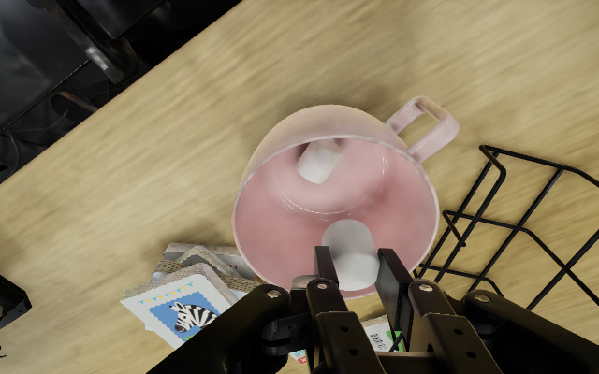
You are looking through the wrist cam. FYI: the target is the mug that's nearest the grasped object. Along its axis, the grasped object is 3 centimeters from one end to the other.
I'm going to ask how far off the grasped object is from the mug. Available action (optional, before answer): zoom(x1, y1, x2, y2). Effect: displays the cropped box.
zoom(200, 0, 570, 370)
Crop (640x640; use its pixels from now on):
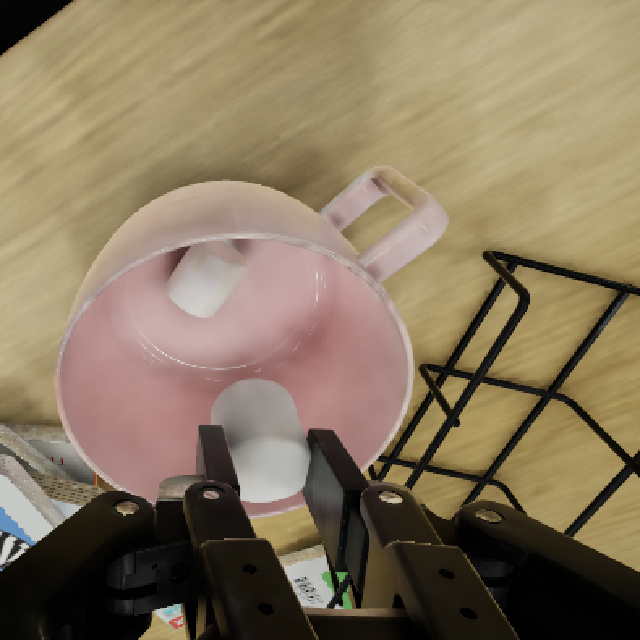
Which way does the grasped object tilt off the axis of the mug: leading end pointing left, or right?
left
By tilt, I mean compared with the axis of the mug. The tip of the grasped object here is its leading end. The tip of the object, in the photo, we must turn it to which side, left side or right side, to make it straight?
right
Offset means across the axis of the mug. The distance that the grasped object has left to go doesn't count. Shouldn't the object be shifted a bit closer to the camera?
No
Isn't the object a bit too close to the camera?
Yes
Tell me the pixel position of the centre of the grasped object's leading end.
(251, 407)
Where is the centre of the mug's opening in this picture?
(231, 393)
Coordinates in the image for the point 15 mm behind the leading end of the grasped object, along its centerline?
(257, 439)
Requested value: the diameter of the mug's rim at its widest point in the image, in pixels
344
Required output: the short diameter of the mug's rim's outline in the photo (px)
274
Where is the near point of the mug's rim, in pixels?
(206, 236)
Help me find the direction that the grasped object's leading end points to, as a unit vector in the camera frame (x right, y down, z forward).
[-0.02, -0.52, 0.86]
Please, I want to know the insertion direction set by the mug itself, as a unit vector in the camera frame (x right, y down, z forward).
[0.01, -0.51, 0.86]
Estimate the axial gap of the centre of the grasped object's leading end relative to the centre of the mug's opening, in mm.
14.8
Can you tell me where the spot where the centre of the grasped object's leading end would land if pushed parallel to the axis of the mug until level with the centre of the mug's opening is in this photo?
(246, 381)
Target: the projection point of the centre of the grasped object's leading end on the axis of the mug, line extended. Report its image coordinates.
(234, 420)
